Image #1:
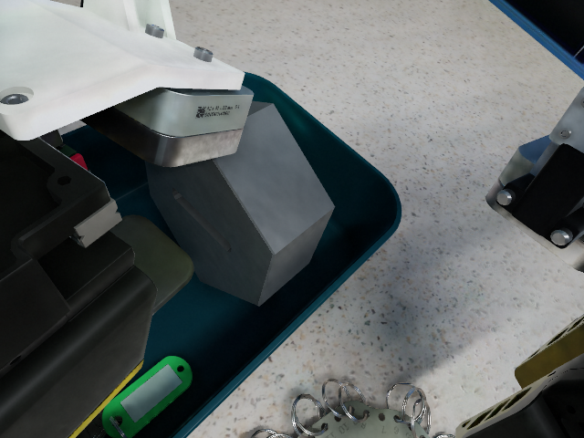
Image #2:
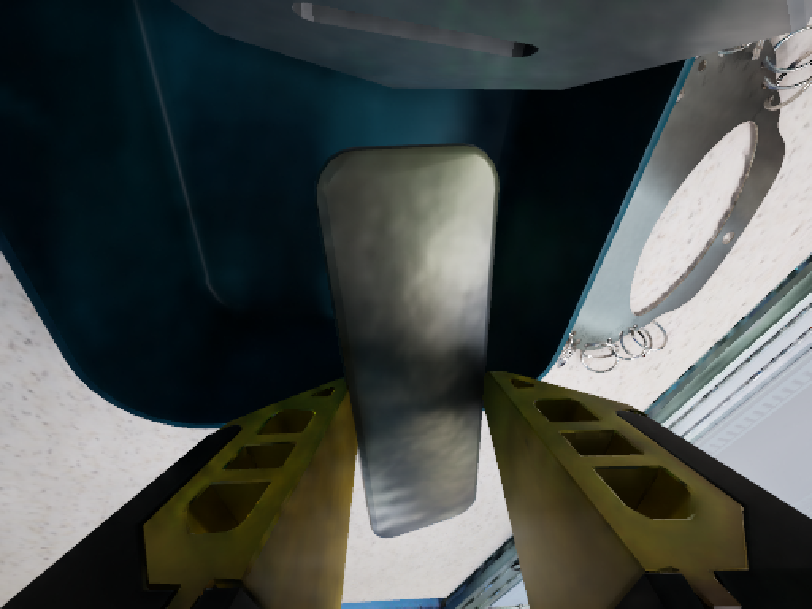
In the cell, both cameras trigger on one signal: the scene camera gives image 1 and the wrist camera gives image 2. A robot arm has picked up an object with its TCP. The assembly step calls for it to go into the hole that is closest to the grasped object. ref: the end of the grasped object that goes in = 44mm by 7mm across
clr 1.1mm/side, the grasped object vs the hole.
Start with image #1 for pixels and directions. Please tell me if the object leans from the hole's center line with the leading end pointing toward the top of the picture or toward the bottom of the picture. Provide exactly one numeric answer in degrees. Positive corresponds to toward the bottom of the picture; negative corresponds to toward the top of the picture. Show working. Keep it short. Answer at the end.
Leading end at [169, 238]
10 mm back along its center line: [152, 251]
If it were straight, that would be at [150, 250]
The difference has a component of 1.8 px toward the bottom of the picture
At about 2.18 px/mm, that's 1.8 / 2.18 = 0.8 mm
Its tail end leans asin(0.8 / 10) = 5° that way, so its leading end points toward the top of the picture
So: -5
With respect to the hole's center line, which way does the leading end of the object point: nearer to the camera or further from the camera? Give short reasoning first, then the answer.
Leading end at [169, 238]
10 mm back along its center line: [152, 251]
If it were straight, that would be at [150, 250]
The difference has a component of 0.8 px nearer to the camera
At about 0.52 px/mm, that's 0.8 / 0.52 = 1.5 mm
Its tail end leans asin(1.5 / 10) = 9° that way, so its leading end points further from the camera
So: Further
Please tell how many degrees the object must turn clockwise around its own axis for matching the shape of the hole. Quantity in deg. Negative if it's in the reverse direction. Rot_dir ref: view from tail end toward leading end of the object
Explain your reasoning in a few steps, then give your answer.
Across its leading end, its midline runs from [143, 215] to [195, 262]
Matched to the hole, that would run from [143, 218] to [195, 259]
So it's rolled about 8° clockwise
So: -8
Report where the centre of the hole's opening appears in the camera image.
[200, 219]
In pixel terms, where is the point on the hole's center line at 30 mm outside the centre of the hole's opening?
[148, 252]
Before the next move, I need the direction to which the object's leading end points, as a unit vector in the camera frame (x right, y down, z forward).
[0.55, -0.54, 0.64]
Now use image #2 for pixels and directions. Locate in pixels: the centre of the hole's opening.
[421, 33]
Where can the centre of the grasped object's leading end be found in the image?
[409, 145]
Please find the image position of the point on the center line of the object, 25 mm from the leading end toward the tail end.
[413, 256]
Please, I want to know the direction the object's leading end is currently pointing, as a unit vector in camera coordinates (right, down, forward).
[-0.05, -0.91, -0.41]
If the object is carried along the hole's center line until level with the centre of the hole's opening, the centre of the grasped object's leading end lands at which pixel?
[420, 32]
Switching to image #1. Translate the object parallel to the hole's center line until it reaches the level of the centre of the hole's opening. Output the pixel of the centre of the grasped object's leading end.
[200, 218]
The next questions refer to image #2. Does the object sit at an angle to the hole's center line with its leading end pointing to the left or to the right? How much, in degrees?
9° left
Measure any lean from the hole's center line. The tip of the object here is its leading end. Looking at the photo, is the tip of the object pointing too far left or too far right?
It's pointing too far left.
